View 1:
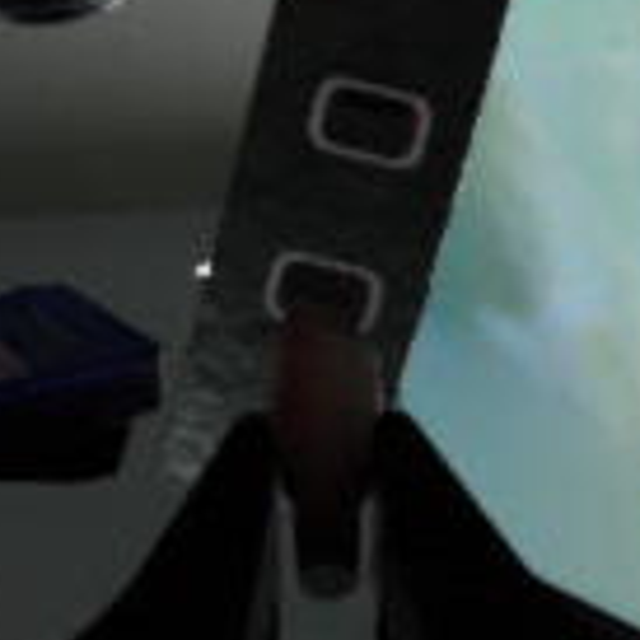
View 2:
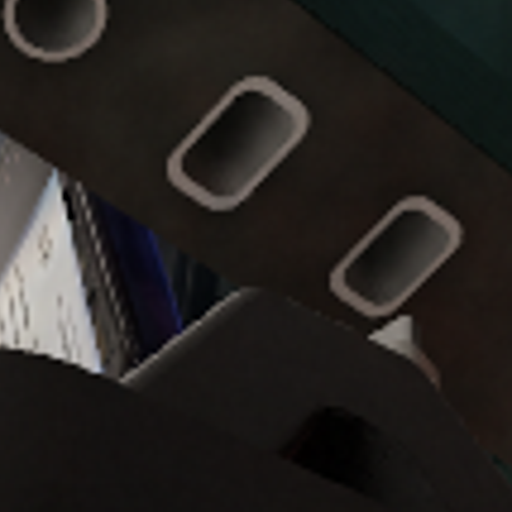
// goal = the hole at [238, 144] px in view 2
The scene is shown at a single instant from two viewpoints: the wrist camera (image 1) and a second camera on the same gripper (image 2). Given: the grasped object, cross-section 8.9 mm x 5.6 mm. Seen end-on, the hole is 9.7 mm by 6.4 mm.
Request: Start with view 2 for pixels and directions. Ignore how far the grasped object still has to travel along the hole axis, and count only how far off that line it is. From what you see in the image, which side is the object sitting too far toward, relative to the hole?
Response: The right
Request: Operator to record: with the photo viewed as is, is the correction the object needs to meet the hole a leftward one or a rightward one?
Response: Leftward
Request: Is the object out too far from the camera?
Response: Yes
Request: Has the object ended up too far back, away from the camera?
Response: Yes
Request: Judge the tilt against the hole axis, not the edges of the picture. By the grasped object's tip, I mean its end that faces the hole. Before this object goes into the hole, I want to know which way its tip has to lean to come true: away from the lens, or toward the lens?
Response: Toward the lens
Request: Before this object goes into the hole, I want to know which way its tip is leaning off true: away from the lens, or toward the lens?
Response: Away from the lens
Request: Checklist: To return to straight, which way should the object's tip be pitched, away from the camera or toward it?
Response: The tip should be pitched 10° toward the camera.
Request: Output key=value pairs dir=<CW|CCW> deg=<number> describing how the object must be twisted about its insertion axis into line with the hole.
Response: dir=CCW deg=10
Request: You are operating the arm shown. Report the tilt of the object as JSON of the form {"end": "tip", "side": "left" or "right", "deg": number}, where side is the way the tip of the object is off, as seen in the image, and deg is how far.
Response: {"end": "tip", "side": "right", "deg": 14}
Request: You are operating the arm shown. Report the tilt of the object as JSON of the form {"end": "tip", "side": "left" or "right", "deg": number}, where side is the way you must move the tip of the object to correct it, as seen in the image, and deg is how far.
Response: {"end": "tip", "side": "left", "deg": 14}
